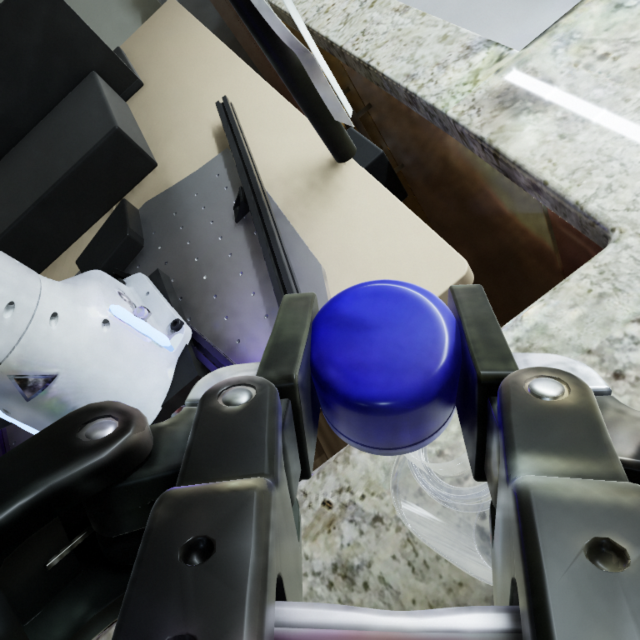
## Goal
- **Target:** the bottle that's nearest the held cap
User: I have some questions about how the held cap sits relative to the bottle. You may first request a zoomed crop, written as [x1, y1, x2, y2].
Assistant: [260, 250, 540, 530]
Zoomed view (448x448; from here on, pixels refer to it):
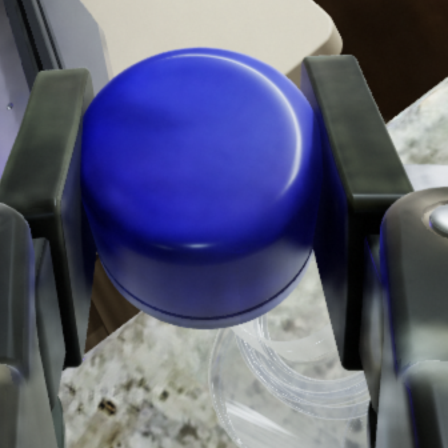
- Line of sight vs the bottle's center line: 26°
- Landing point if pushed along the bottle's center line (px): (276, 292)
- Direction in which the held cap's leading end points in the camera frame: [0.15, 0.56, 0.82]

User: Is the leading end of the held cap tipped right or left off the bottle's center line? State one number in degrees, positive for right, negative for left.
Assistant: -21
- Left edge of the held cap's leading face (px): (95, 230)

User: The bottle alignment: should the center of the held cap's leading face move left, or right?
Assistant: Right

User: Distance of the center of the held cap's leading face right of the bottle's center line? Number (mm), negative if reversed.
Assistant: -2
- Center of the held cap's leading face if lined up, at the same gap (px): (213, 206)

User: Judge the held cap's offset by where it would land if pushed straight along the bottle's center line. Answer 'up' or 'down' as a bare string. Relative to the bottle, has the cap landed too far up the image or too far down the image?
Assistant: down

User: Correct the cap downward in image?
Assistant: No
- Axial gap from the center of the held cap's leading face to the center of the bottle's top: 31 mm
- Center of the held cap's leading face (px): (203, 223)

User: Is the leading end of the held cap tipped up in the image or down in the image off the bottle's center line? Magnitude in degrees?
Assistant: Down, 1°
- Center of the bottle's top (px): (284, 277)
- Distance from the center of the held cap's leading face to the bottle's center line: 3 mm
